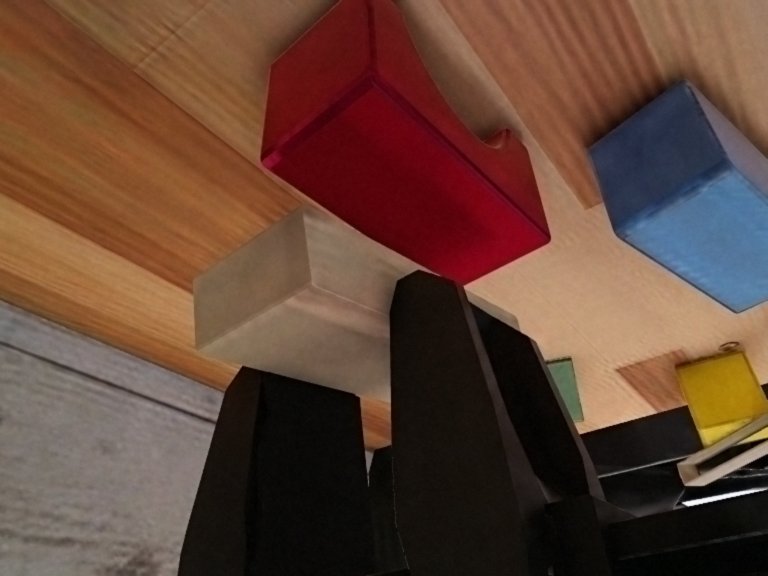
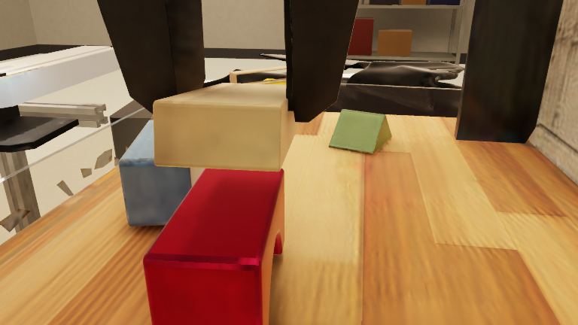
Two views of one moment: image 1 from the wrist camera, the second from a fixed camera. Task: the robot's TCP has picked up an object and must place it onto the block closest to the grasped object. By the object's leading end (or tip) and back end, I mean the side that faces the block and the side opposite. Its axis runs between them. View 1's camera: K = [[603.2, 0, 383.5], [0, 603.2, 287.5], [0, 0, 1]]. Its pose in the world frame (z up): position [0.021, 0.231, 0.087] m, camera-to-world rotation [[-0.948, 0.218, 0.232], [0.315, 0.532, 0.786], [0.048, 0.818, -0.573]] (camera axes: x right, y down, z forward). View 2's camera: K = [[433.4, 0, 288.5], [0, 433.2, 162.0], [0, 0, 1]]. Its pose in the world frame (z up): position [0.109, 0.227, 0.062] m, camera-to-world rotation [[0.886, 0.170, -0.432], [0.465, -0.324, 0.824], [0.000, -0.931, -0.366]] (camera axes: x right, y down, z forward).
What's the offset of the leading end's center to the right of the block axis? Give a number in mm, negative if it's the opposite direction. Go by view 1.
-9.7
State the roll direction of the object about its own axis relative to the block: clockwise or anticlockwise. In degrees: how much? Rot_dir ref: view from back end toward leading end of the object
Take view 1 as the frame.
0°
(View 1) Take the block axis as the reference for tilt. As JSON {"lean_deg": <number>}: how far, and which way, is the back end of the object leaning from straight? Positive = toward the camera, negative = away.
{"lean_deg": -7}
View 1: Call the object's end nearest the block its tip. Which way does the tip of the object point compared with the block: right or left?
Left
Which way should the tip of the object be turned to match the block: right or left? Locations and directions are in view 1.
Right
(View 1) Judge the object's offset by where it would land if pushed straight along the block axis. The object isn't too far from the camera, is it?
No, it isn't.
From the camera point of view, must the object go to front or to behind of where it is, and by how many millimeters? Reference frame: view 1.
To behind, 0.9 mm
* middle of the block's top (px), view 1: (419, 208)
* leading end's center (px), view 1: (376, 298)
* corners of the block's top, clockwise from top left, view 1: (255, 166), (373, 71), (556, 244), (449, 296)
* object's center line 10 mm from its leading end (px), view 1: (383, 349)
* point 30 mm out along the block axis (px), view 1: (434, 337)
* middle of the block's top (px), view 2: (227, 202)
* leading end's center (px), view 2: (244, 141)
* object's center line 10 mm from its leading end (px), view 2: (244, 103)
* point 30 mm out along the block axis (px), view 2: (221, 103)
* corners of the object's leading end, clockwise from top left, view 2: (153, 167), (223, 122), (299, 125), (279, 173)
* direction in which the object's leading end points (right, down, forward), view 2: [-0.02, 0.97, 0.24]
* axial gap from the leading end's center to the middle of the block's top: 21.7 mm
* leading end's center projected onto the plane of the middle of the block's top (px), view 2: (247, 213)
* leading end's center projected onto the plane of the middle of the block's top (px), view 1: (371, 209)
